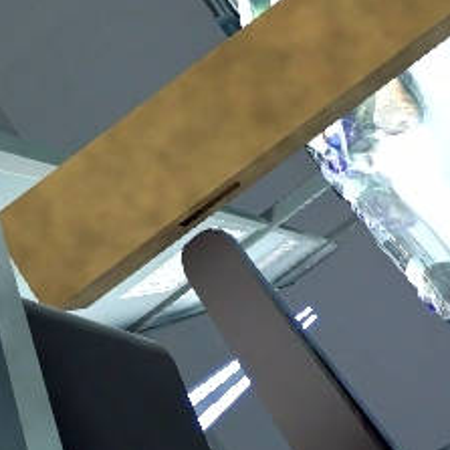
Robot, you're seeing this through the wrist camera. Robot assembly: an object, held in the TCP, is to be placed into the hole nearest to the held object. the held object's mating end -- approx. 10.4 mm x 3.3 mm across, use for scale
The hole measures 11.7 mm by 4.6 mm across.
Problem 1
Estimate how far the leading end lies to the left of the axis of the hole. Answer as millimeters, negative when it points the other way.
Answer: 4.9

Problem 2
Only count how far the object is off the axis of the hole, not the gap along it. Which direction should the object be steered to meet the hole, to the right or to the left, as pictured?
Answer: It should be steered to the right.
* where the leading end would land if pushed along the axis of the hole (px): (187, 224)
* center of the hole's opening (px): (210, 204)
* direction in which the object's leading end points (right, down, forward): [-0.58, -0.78, 0.23]

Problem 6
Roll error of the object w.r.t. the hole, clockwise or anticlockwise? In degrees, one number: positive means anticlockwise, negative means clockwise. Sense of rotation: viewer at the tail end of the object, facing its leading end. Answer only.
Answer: 20

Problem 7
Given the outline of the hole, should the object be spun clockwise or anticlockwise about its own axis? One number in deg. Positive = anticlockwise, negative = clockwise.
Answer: -20
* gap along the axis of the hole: 2.5 mm
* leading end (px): (196, 237)
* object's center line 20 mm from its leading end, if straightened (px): (268, 340)
